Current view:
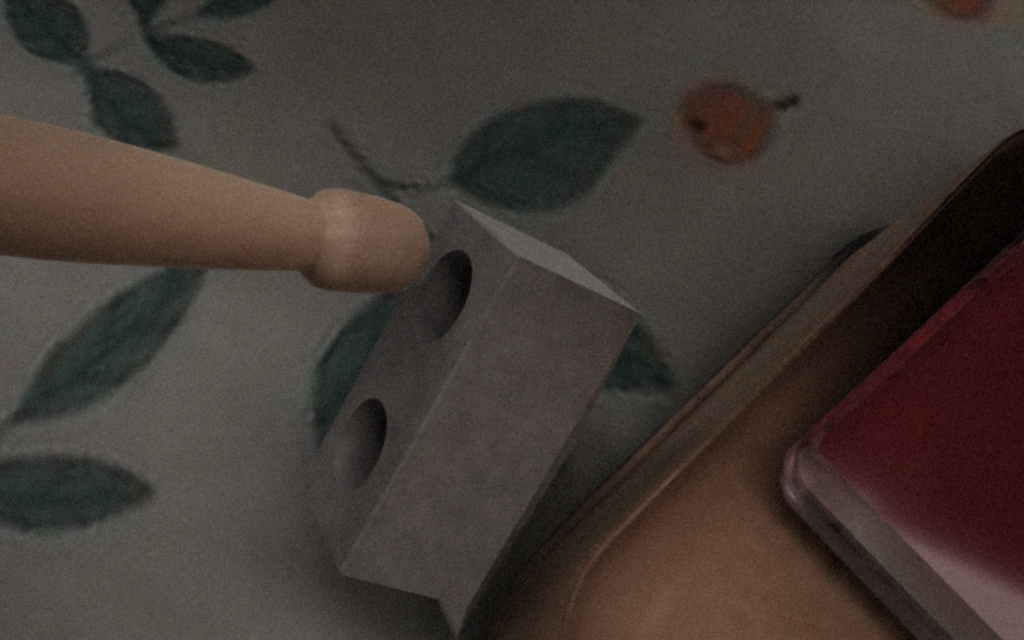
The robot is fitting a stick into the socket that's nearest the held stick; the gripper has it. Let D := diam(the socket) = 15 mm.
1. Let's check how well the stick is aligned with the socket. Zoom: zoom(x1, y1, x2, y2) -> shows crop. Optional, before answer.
zoom(100, 0, 700, 600)
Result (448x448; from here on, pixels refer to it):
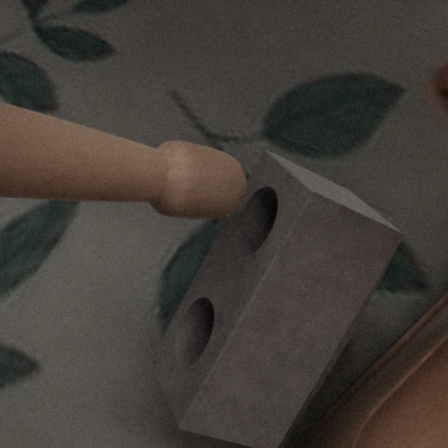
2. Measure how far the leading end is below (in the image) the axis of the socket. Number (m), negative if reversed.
-0.0047
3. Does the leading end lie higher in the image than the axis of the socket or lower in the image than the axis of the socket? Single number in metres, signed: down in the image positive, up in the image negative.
-0.0047
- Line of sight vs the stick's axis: 54°
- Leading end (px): [242, 189]
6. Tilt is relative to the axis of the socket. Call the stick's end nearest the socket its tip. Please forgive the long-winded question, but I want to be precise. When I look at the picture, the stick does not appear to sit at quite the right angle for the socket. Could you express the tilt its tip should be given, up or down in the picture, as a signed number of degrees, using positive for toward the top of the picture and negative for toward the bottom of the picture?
-12°
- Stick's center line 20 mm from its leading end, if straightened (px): [151, 148]
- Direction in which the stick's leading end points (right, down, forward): [0.74, 0.09, 0.66]
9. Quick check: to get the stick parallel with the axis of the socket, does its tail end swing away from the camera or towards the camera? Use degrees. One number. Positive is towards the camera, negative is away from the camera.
-12
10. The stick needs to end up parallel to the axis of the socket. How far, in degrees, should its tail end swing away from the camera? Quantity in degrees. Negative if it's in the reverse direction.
+12
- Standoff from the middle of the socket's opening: 0.0056 m
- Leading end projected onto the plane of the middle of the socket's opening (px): [265, 199]
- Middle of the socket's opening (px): [255, 221]
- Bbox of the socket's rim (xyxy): [234, 186, 277, 256]
